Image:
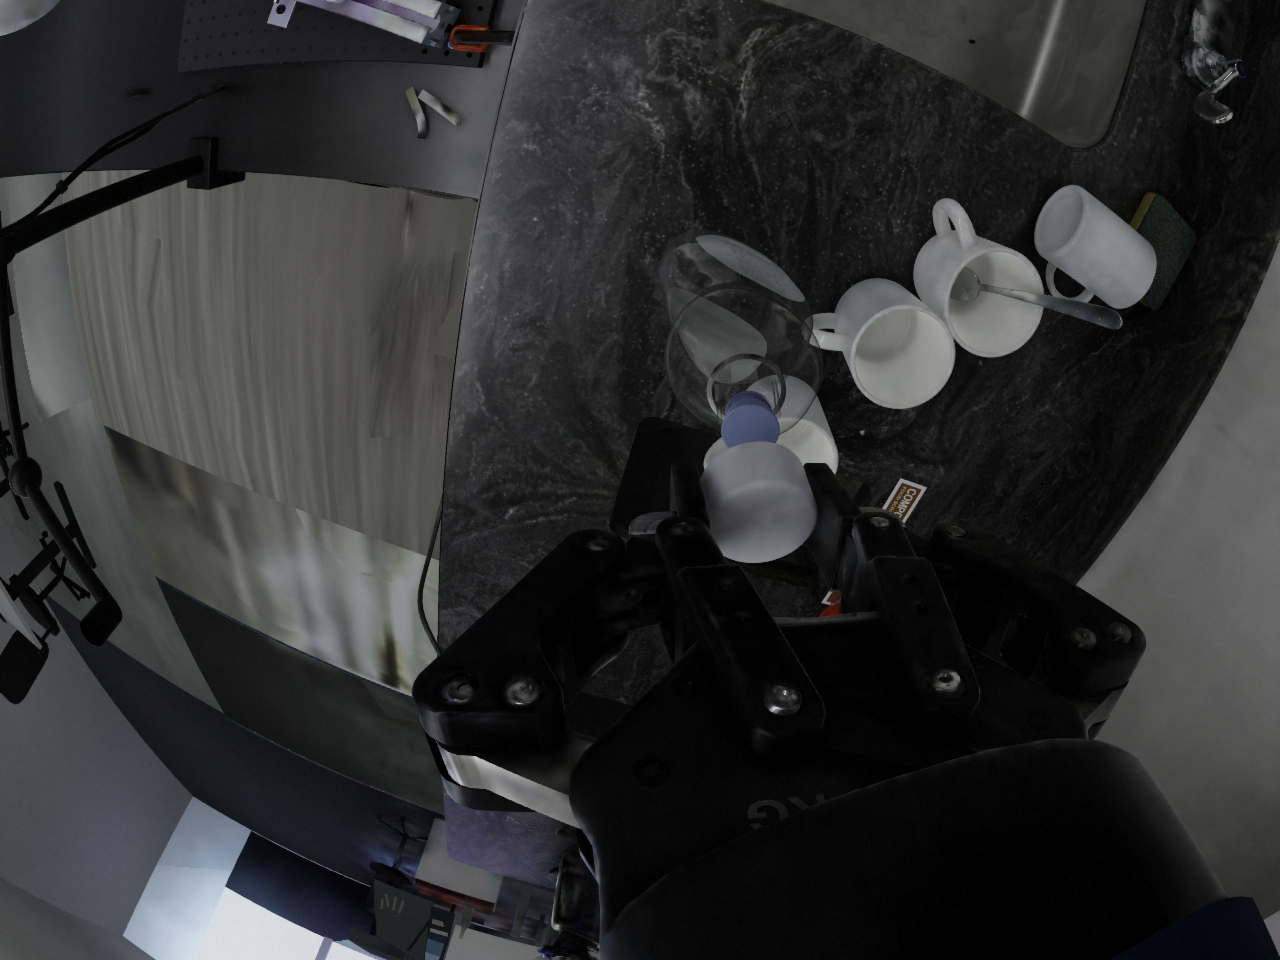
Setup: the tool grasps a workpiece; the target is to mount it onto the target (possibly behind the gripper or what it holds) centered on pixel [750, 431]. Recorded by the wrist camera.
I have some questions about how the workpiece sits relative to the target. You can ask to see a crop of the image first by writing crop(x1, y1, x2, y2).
crop(650, 330, 850, 530)
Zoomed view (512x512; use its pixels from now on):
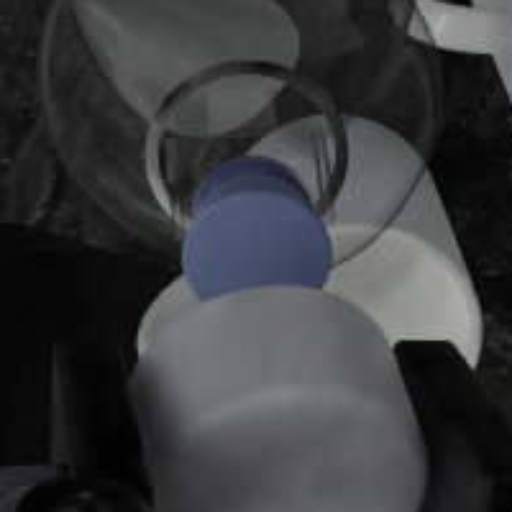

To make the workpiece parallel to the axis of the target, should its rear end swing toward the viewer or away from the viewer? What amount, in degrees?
7° toward

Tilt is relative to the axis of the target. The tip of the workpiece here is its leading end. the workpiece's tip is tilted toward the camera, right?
yes

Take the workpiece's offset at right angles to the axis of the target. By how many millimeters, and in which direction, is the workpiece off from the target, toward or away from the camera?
2 mm toward the camera

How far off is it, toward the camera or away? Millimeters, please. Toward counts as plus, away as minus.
+2 mm

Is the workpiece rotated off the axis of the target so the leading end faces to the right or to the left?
left

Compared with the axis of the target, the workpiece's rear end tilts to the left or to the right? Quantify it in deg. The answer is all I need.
8° right
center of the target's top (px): (257, 260)
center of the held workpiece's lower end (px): (262, 396)
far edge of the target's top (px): (261, 325)
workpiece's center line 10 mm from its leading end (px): (277, 454)
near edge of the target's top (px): (252, 191)
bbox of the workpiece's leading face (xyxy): [124, 284, 395, 495]
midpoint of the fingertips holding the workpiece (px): (260, 412)
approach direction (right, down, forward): [0.13, -0.55, 0.82]
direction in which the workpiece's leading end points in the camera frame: [-0.02, -0.64, 0.77]

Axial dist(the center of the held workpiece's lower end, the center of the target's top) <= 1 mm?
no
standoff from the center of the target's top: 3.6 cm
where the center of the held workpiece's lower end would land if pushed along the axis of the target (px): (253, 248)
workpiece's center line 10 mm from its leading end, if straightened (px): (264, 447)
